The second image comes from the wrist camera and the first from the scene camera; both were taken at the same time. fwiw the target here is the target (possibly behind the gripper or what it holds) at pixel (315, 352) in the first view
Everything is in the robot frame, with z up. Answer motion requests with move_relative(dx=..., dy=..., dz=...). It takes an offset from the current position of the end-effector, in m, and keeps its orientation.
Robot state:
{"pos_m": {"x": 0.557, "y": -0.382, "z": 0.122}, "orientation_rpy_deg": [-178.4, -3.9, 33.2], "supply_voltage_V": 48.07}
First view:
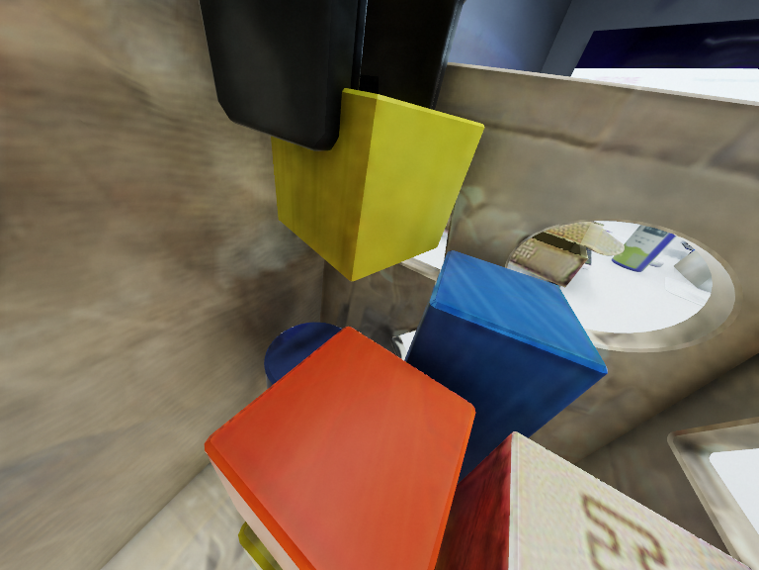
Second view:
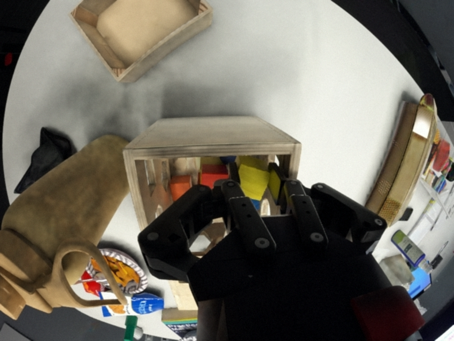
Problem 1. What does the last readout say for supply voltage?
48.07 V
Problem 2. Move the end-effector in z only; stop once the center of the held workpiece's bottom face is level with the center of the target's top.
move_relative(dx=0.000, dy=0.000, dz=-0.038)
